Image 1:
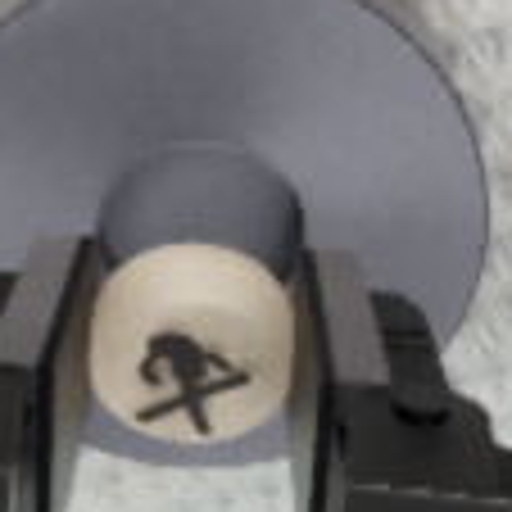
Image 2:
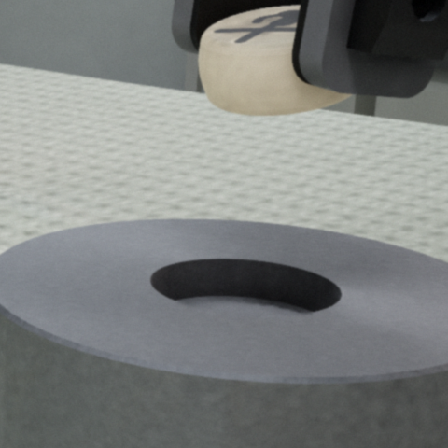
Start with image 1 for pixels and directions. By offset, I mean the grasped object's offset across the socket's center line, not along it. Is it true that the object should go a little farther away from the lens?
Yes
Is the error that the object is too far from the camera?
No
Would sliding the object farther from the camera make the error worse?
No
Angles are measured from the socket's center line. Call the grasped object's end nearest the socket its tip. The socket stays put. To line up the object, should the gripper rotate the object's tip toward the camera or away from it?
Rotate the tip 12.5° away from the camera.
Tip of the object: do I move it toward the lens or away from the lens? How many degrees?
Away from the lens, 12.5°
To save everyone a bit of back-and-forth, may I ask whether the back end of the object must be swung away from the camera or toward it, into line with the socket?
Toward
